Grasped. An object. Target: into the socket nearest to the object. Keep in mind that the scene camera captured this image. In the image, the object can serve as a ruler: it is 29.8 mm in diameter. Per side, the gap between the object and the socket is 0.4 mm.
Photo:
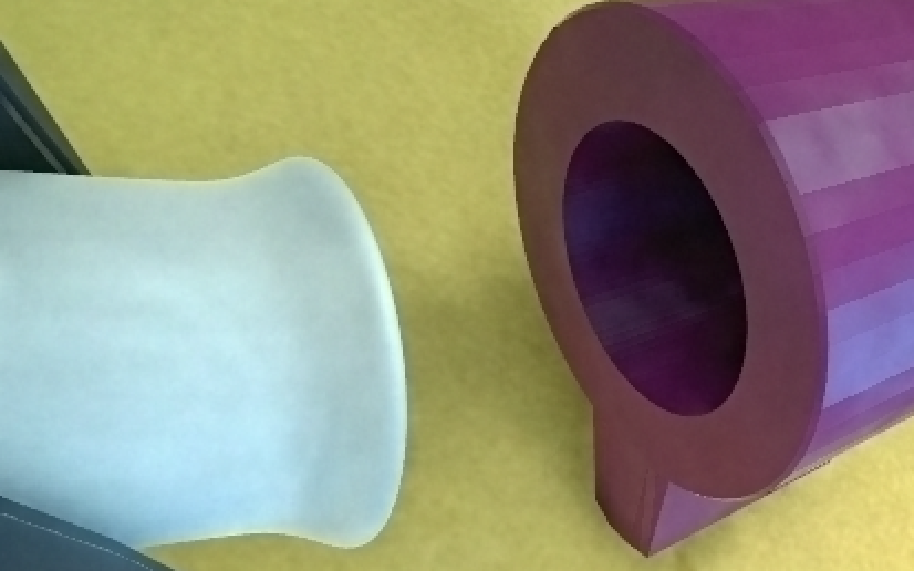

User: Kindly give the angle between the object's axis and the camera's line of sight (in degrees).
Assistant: 72°
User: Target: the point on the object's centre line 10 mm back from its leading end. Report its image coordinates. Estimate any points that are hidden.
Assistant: (183, 364)
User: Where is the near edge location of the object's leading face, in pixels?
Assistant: (408, 338)
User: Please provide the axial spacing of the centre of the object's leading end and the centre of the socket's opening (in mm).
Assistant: 33.0 mm
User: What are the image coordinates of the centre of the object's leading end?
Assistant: (333, 358)
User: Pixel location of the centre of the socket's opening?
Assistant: (648, 277)
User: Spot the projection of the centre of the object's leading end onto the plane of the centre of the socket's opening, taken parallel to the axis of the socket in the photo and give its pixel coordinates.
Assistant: (668, 259)
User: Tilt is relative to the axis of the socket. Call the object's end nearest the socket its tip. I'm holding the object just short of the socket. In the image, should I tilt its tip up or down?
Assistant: Up
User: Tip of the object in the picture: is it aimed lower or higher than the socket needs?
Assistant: lower
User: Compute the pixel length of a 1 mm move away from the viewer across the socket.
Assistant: 5.2
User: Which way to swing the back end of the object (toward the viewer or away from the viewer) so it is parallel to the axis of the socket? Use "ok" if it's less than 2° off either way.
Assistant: Away
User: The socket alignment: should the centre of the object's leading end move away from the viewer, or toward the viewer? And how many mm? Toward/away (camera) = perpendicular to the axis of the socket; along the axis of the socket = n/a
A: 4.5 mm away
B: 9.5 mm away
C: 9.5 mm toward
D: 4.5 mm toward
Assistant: A
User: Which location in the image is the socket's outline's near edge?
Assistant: (735, 252)
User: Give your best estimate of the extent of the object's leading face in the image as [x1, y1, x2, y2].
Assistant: [269, 158, 413, 545]
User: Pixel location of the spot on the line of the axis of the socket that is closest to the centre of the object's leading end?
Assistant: (323, 376)
